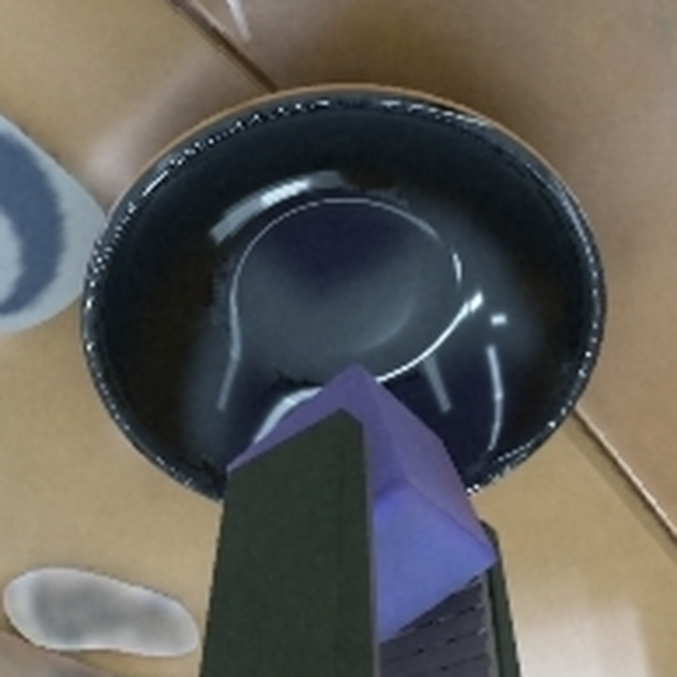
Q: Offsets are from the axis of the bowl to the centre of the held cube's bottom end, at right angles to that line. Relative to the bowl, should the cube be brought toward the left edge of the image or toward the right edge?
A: It should be brought toward the right edge.
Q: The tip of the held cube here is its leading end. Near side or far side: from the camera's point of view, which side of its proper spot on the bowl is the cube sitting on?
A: Far side
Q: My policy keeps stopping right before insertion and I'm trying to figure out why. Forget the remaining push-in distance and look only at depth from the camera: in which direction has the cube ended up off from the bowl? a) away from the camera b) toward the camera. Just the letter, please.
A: a
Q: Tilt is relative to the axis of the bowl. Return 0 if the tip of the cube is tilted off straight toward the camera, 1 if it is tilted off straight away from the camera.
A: 1
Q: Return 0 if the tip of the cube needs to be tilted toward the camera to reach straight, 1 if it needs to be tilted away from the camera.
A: 0
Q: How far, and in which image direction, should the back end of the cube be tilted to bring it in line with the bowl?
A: 10° to the left
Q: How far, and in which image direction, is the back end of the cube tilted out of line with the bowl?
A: 10° to the right
